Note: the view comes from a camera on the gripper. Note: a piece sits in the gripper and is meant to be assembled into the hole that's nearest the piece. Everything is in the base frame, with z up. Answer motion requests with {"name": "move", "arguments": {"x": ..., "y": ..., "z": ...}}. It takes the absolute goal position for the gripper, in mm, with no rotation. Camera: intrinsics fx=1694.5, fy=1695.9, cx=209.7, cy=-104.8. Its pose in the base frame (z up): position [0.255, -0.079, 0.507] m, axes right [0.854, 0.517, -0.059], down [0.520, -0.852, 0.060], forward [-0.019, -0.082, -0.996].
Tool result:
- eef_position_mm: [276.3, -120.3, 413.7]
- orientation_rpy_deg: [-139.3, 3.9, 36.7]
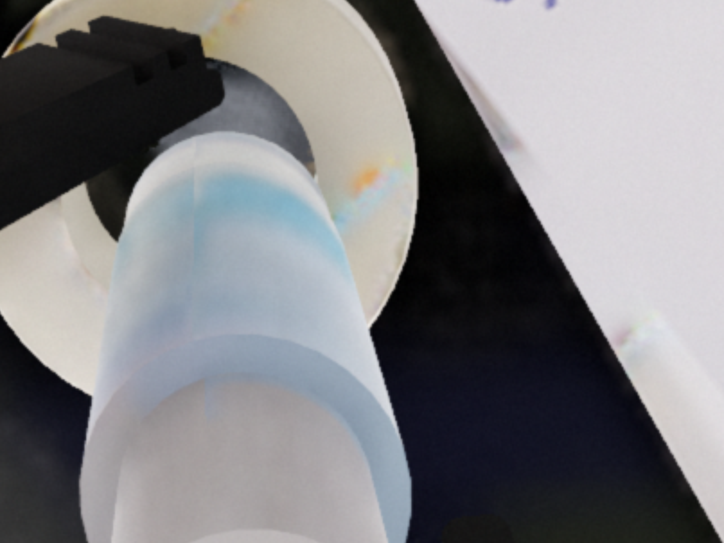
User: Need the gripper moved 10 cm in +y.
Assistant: {"name": "move", "arguments": {"x": 276.3, "y": -20.3, "z": 413.7}}

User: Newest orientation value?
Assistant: [-139.3, 3.9, 36.7]
